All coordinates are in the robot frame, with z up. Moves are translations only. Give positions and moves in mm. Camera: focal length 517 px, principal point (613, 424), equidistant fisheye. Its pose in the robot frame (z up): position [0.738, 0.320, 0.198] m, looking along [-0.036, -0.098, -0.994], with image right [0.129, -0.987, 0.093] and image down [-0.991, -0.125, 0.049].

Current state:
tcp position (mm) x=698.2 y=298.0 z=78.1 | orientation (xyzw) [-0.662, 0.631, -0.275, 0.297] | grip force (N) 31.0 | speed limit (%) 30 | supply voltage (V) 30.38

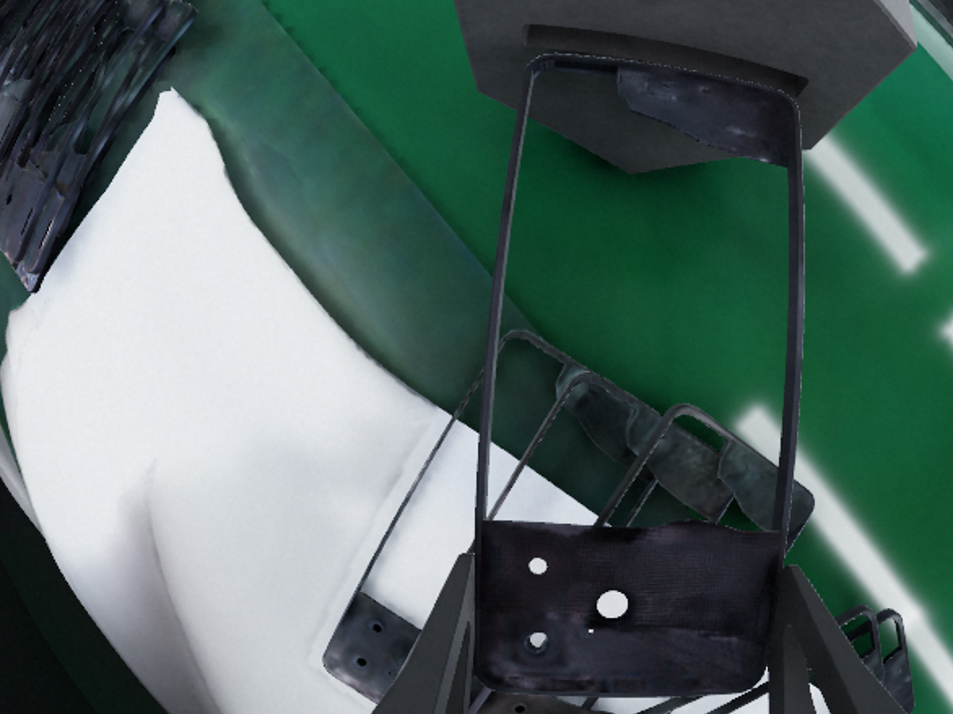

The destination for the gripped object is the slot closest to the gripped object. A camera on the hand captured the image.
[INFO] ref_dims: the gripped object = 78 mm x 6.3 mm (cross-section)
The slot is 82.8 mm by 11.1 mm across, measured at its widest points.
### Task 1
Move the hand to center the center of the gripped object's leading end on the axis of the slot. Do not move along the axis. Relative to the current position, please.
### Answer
x=0.0 y=0.5 z=1.5
